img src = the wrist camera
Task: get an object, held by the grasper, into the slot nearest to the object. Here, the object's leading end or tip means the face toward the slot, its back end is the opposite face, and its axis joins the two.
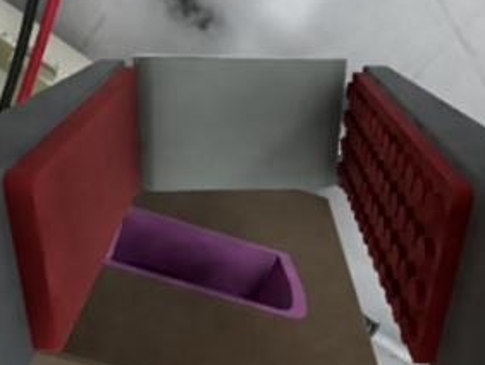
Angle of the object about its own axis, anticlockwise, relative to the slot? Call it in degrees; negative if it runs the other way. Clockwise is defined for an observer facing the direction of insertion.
6

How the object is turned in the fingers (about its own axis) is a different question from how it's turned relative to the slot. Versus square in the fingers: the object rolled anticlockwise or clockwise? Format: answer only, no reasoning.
anticlockwise

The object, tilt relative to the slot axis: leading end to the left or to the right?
right

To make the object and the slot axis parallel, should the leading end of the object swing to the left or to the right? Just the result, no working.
left

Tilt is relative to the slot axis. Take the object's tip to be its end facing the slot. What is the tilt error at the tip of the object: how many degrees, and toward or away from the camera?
8° toward the camera

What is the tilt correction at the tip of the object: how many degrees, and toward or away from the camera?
8° away from the camera

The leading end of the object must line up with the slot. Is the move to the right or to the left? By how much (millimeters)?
0 mm

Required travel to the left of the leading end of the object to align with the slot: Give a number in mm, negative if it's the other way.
0

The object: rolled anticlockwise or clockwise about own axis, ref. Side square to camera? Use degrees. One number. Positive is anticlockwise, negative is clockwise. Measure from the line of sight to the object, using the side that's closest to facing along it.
8
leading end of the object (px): (235, 178)
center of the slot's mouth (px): (202, 257)
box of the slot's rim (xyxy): [102, 210, 292, 308]
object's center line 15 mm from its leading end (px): (236, 105)
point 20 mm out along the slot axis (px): (232, 185)
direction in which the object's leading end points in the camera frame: [-0.02, 0.93, 0.36]
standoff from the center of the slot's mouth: 22 mm
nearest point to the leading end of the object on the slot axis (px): (235, 177)
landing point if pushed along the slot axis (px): (201, 258)
